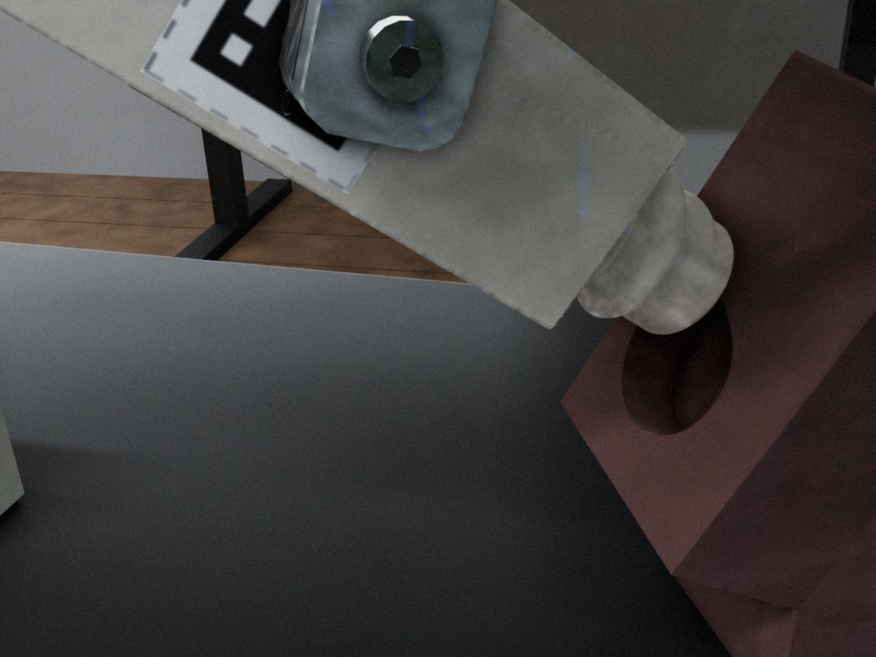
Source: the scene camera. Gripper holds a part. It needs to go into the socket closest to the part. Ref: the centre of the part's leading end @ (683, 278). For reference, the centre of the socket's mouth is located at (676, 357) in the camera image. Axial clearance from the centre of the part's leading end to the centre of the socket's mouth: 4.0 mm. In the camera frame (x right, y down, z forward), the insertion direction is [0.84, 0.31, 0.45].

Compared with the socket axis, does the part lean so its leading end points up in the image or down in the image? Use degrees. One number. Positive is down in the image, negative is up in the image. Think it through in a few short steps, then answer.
Leading end at (683, 278)
30 mm back along its center line: (548, 187)
If it were straight, that would be at (534, 209)
The difference has a component of 25.7 px up in the image
At about 6.89 px/mm, that's 25.7 / 6.89 = 3.7 mm
Its back end leans asin(3.7 / 30) = 7° that way, so its leading end points down in the image
Final answer: +7

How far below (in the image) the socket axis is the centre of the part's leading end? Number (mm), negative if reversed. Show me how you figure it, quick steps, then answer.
Leading end at (683, 278), socket at (676, 357)
Gap along the axis ≈ 4.0 mm
Pushed straight in, it lands at (700, 286)
Its miss has a component of 74.2 px up in the image
Scale that way ≈ 6.2 px/mm
Offset = 74.2 / 6.2 = 12.0 mm
Final answer: -12.0

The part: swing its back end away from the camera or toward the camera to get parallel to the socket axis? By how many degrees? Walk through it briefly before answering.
Leading end at (683, 278)
30 mm back along its center line: (548, 187)
If it were straight, that would be at (534, 209)
The difference has a component of 2.2 px toward the camera
At about 3.34 px/mm, that's 2.2 / 3.34 = 0.7 mm
Its back end leans asin(0.7 / 30) = 1° that way, so its leading end points away from the camera
Final answer: Away, 1 deg
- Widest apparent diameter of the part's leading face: 129 px
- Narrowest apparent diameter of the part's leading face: 81 px
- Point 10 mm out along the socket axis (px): (630, 337)
